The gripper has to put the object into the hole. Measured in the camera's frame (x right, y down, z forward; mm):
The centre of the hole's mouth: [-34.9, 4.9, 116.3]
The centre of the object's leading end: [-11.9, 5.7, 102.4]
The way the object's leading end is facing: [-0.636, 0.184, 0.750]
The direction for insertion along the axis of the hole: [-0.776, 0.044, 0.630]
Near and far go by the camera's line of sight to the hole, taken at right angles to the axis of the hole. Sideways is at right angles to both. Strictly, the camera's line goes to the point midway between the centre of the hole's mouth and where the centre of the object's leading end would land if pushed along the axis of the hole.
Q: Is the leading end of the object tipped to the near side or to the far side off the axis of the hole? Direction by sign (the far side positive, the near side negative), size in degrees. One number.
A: 11
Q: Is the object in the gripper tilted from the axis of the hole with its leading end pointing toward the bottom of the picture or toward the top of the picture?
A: down
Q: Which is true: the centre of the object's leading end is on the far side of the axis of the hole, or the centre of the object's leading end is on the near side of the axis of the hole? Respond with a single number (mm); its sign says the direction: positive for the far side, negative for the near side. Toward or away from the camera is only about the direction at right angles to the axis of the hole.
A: 3.7
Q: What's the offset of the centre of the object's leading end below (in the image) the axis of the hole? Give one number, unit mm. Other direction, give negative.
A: 1.9
